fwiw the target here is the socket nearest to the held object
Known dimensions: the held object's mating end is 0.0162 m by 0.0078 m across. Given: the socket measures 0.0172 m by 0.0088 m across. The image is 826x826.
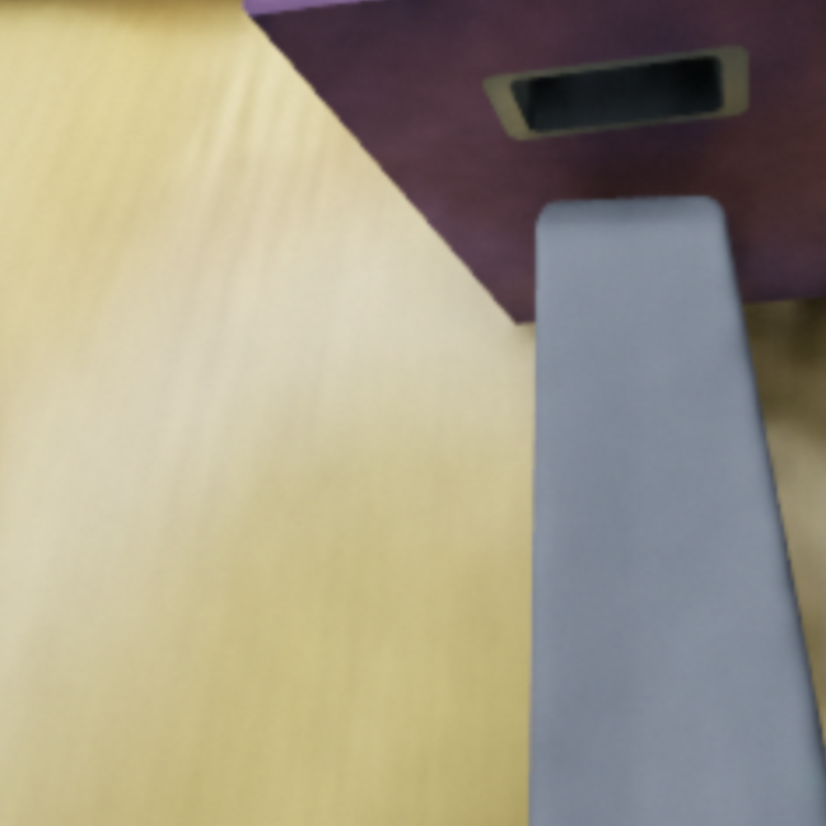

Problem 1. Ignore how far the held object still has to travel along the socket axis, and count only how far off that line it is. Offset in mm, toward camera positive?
-11.2 mm
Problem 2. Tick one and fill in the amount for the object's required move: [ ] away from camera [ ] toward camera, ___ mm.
Toward camera, 11.2 mm
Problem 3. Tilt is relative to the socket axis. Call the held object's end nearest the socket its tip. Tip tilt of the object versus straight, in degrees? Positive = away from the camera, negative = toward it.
+10°
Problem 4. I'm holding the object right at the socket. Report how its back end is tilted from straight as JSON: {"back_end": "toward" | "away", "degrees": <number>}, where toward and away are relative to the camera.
{"back_end": "toward", "degrees": 10}
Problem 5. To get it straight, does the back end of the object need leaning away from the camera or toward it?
Away from the camera
